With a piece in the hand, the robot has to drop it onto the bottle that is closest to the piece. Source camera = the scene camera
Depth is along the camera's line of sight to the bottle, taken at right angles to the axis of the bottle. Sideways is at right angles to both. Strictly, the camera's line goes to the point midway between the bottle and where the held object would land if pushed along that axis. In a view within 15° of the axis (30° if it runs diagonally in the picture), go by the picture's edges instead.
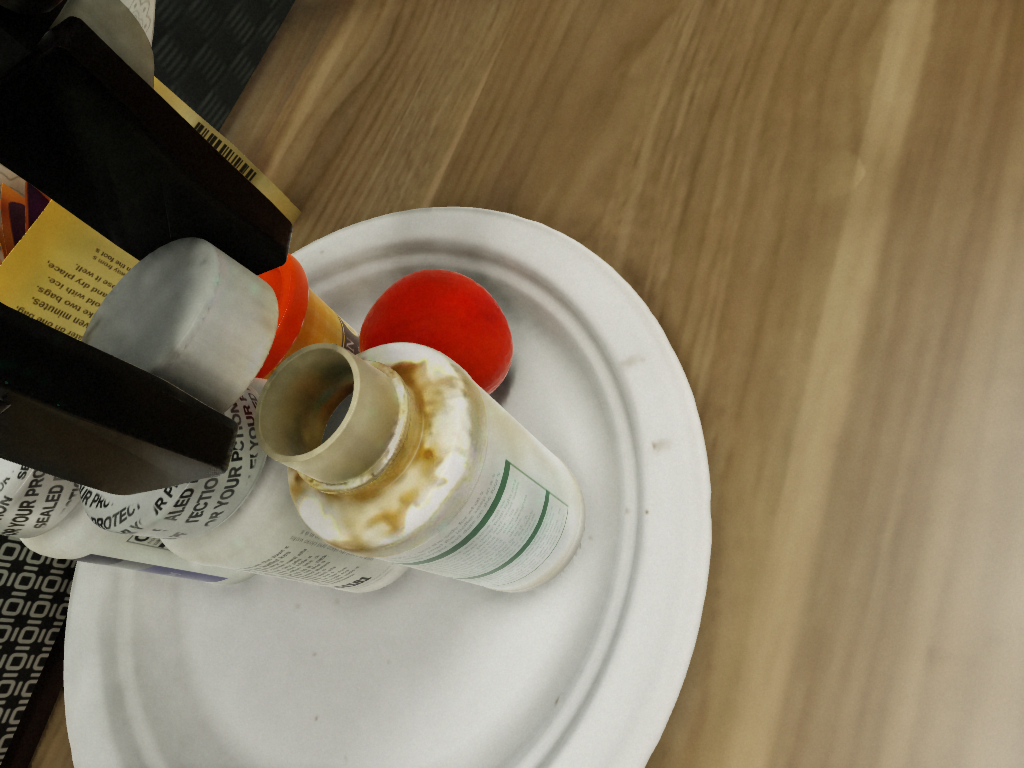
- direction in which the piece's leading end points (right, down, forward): [0.44, 0.45, 0.78]
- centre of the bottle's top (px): [304, 399]
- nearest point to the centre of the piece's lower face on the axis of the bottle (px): [235, 361]
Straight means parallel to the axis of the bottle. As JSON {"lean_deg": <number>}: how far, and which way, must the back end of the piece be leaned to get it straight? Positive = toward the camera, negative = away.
{"lean_deg": 5}
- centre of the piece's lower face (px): [210, 354]
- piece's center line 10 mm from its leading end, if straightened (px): [151, 322]
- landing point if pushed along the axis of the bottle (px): [280, 393]
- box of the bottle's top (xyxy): [252, 342, 358, 462]
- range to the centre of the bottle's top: 10.7 cm
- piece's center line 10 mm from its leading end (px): [149, 319]
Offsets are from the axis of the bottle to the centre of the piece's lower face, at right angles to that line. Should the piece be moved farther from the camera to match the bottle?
No
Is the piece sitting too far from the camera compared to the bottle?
Yes
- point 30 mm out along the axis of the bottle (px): [142, 308]
